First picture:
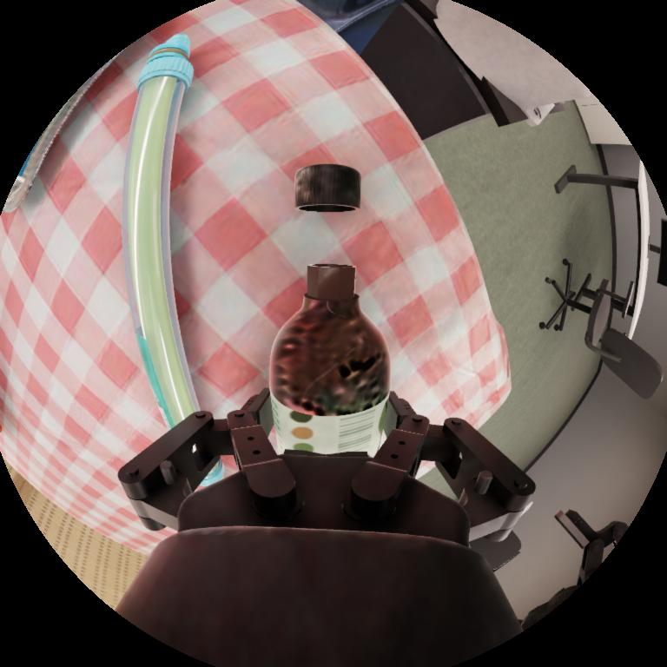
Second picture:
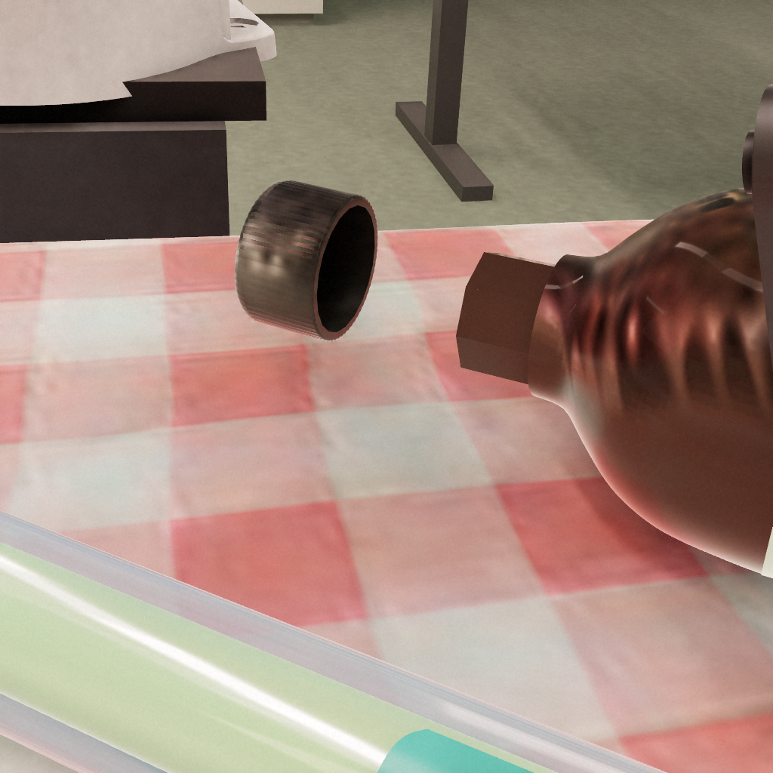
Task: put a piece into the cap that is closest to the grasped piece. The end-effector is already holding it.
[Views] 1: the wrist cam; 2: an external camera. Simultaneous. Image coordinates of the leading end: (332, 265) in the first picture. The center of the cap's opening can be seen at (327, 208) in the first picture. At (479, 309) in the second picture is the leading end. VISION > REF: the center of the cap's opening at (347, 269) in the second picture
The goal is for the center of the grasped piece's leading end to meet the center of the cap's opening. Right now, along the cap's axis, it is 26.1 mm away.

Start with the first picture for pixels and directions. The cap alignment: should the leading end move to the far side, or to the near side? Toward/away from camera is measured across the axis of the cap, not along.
Near side
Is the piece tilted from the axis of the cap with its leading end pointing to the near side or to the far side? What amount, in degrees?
2 deg to the far side
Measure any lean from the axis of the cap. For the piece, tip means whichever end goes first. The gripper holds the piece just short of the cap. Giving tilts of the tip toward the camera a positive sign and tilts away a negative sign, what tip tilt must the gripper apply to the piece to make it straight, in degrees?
+2°
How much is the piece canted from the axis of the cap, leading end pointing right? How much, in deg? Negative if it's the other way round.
1
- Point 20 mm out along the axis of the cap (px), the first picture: (326, 252)
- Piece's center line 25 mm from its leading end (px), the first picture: (331, 316)
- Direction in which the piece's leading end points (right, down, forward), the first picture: [0.03, -0.94, -0.34]
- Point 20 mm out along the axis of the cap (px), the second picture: (443, 292)
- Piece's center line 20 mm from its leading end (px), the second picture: (582, 332)
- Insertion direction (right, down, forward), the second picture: [-0.91, -0.25, 0.33]
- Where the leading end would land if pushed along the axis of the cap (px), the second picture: (355, 279)
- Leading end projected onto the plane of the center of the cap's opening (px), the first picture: (333, 209)
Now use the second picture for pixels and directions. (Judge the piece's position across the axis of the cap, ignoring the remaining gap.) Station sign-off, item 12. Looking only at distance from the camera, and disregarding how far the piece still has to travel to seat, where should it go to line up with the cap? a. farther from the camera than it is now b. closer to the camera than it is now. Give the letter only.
b
